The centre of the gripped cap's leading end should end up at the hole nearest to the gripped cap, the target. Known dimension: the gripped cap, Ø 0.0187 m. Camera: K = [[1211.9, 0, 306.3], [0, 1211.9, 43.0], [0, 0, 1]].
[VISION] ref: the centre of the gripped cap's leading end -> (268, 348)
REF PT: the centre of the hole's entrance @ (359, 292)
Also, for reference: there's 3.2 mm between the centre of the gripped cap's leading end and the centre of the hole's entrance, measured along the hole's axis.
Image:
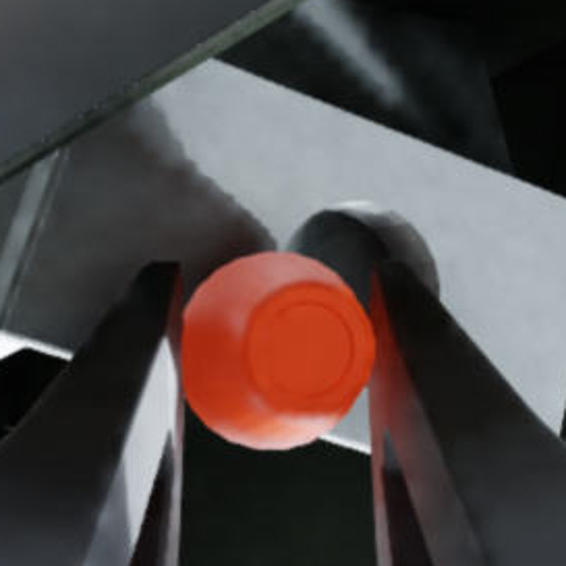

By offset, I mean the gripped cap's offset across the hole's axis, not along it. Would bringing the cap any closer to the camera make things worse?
Yes

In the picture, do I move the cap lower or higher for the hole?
Move it higher in the picture.

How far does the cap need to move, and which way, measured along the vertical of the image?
5.5 mm toward the top

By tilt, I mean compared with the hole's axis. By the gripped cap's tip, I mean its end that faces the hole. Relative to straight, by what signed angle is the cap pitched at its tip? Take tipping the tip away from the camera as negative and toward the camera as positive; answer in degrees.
-15°

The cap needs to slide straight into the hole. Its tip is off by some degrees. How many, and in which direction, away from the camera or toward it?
15 degrees, away from the camera.

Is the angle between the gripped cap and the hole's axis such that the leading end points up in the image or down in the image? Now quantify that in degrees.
down, 1°

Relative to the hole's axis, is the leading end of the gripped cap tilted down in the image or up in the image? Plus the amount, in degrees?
down, 1°
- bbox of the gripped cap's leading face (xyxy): [175, 253, 360, 447]
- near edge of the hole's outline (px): (272, 293)
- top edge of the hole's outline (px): (357, 200)
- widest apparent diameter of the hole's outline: 187 px
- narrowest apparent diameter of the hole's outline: 165 px
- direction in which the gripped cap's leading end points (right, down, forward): [-0.11, 0.24, 0.96]
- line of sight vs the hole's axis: 24°
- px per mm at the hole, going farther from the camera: 8.6
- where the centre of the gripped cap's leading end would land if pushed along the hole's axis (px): (258, 348)
